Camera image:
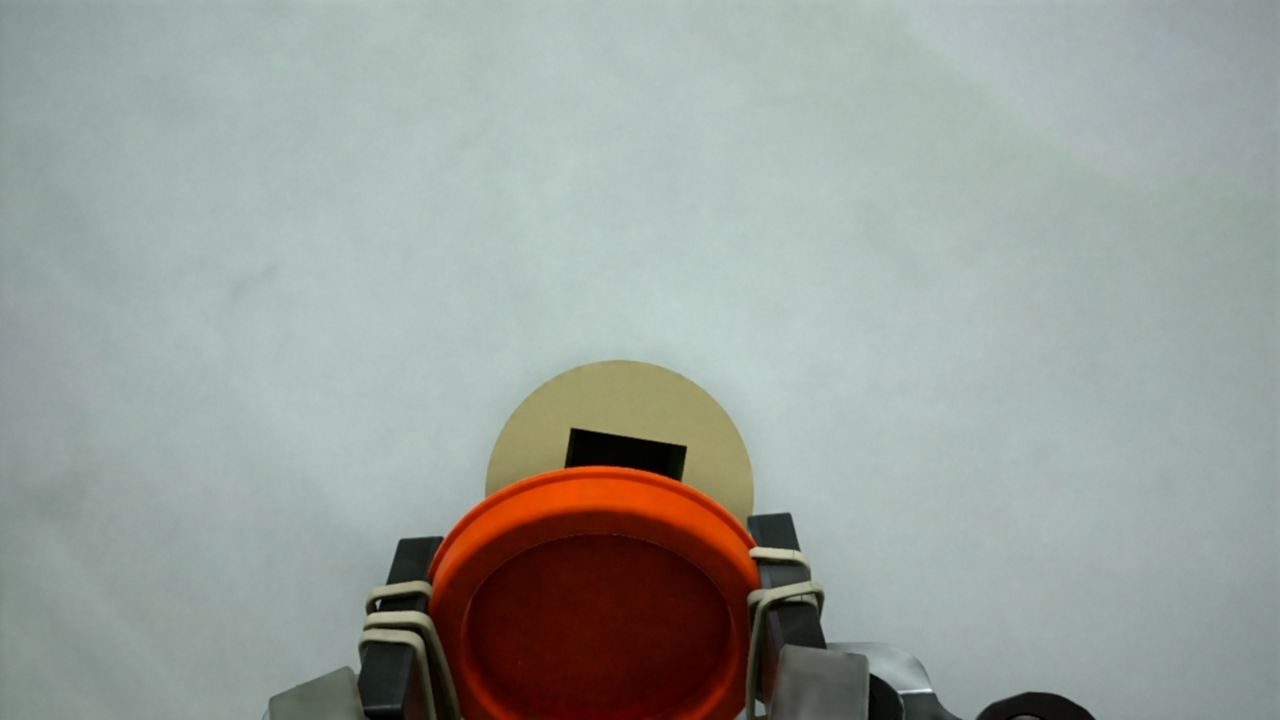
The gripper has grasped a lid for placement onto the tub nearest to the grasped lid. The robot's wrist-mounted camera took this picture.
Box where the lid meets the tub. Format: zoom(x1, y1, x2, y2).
zoom(260, 110, 870, 720)
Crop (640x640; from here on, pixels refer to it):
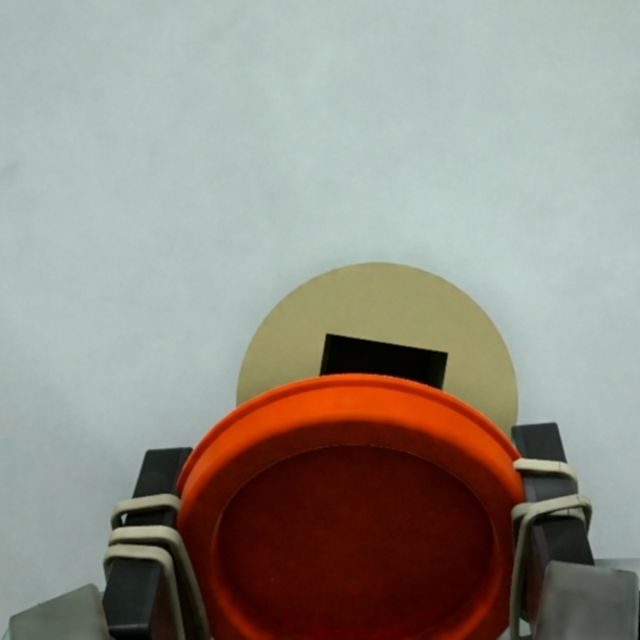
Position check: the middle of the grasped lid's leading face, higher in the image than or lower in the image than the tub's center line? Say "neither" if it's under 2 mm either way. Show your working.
Leading end at x=356, y=528, tub at x=377, y=403
Gap along the axis ≈ 27.0 mm
Pushed straight on, it lands at x=358, y=491
Its miss has a component of 87.5 px down in the image
Scale that way ≈ 6.09 px/mm
Offset = 87.5 / 6.09 = 14.4 mm
Final answer: lower
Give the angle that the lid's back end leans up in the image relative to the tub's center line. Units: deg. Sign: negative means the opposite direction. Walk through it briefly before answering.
Leading end at x=356, y=528
10 mm back along its center line: x=354, y=577
If it were straight, that would be at x=355, y=546
The difference has a component of 33.8 px down in the image
At about 7.52 px/mm, that's 33.8 / 7.52 = 4.5 mm
Its back end leans asin(4.5 / 10) = 27° that way, so its leading end points up in the image
Final answer: -27
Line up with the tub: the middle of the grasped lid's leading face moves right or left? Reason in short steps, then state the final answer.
Leading end at x=356, y=528, tub at x=377, y=403
Gap along the axis ≈ 27.0 mm
Pushed straight on, it lands at x=358, y=491
Its miss has a component of 19.2 px left
Scale that way ≈ 6.09 px/mm
Offset = 19.2 / 6.09 = 3.2 mm
Final answer: right
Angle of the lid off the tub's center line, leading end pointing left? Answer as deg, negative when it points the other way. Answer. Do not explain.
-1
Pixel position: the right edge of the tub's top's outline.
x=519, y=403
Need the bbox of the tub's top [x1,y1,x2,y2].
[236, 262, 517, 544]
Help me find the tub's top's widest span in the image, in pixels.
285 px
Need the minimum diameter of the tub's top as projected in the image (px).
278 px
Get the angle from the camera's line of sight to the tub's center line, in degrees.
7 deg
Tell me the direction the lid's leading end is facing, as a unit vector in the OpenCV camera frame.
[-0.01, -0.45, 0.89]
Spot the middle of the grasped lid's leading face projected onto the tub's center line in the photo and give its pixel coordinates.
x=378, y=426
